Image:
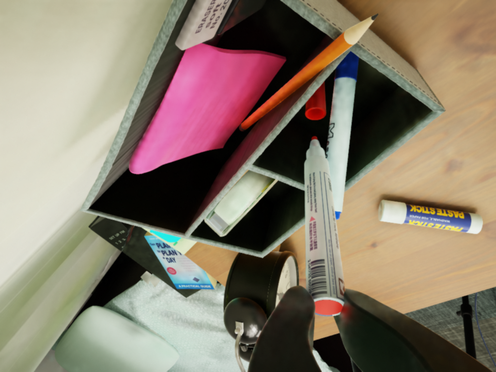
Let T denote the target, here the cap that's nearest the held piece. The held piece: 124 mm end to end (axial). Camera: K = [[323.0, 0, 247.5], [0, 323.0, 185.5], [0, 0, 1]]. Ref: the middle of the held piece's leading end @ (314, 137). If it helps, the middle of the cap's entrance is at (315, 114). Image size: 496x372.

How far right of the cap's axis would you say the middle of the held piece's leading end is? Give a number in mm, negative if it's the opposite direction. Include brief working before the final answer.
Leading end at (314, 137), cap at (315, 114)
Gap along the axis ≈ 23.0 mm
Pushed straight in, it lands at (314, 111)
Its miss has a component of 0.8 px left
Scale that way ≈ 1.4 px/mm
Offset = 0.8 / 1.4 = 0.6 mm
=> -0.6
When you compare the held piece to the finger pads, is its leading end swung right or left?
right
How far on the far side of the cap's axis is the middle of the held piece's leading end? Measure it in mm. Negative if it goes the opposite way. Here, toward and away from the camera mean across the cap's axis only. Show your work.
Leading end at (314, 137), cap at (315, 114)
Gap along the axis ≈ 23.0 mm
Pushed straight in, it lands at (314, 111)
Its miss has a component of 3.0 px towards the camera
Scale that way ≈ 0.86 px/mm
Offset = 3.0 / 0.86 = 3.5 mm
=> -3.5
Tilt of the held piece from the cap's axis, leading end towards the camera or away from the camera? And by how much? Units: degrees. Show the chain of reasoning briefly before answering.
If it were straight, the held piece would be seen about 57° from end-on
It's seen about 35° from end-on
Its tail end leans 57 - 35 = 22° towards the camera, so its leading end points away from the camera
=> 22 degrees away
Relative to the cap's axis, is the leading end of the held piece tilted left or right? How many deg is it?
3 degrees left
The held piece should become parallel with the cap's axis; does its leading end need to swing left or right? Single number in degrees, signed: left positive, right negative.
-3
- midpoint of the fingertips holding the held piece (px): (321, 302)
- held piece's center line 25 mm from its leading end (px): (316, 160)
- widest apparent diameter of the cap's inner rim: 17 px
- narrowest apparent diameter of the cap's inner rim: 10 px
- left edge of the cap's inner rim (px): (307, 114)
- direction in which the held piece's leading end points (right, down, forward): [0.11, -0.68, 0.72]
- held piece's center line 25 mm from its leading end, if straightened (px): (313, 169)
